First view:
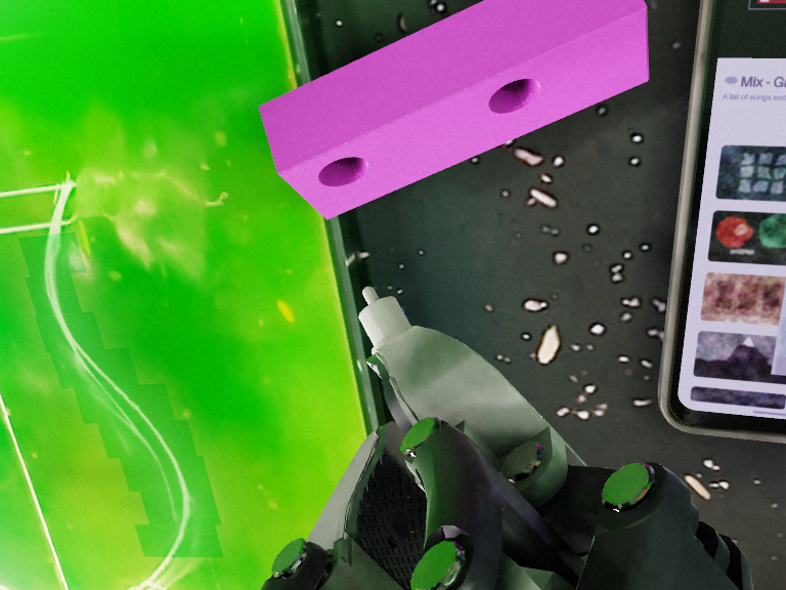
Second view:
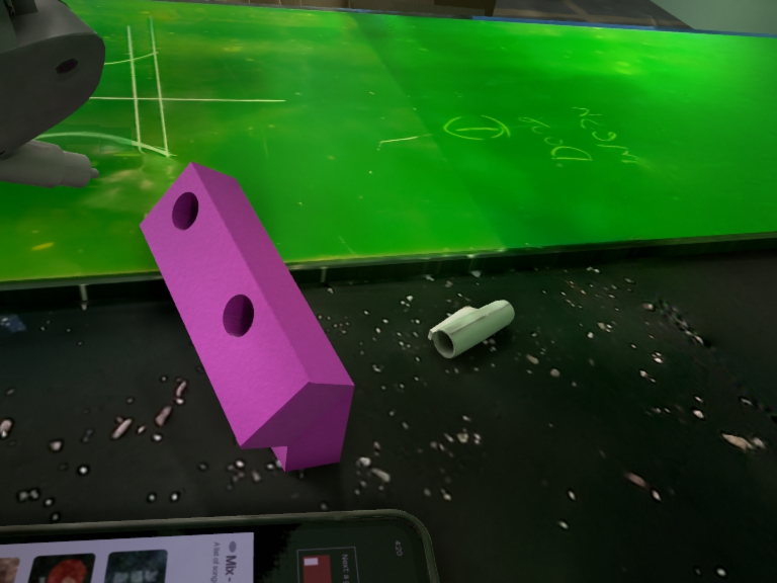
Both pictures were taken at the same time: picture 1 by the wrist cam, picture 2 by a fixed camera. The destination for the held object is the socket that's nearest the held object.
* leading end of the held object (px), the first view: (365, 287)
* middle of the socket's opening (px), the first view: (343, 172)
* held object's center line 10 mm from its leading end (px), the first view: (384, 322)
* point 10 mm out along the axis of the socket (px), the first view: (354, 205)
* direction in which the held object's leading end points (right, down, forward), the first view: [-0.45, -0.82, 0.35]
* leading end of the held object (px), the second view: (98, 174)
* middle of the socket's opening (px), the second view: (185, 211)
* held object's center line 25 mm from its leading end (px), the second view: (17, 160)
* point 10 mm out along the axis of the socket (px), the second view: (160, 203)
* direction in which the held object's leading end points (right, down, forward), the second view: [0.47, -0.01, 0.88]
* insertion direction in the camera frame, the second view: [0.54, 0.15, 0.83]
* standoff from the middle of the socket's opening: 32.0 mm
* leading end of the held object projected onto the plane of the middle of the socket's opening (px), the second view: (184, 202)
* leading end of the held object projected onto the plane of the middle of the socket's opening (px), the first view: (330, 174)

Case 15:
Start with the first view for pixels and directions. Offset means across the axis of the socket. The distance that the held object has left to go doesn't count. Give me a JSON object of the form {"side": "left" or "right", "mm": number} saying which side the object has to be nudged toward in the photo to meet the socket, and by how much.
{"side": "right", "mm": 3.3}

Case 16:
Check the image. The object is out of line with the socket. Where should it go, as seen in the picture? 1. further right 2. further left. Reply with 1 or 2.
1

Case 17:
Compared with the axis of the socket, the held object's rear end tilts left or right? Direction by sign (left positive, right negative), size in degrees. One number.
-10.4

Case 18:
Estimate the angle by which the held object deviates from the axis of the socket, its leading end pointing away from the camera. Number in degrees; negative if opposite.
0.2

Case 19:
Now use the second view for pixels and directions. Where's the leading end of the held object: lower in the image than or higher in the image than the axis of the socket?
higher

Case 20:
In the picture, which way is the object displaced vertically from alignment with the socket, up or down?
Up
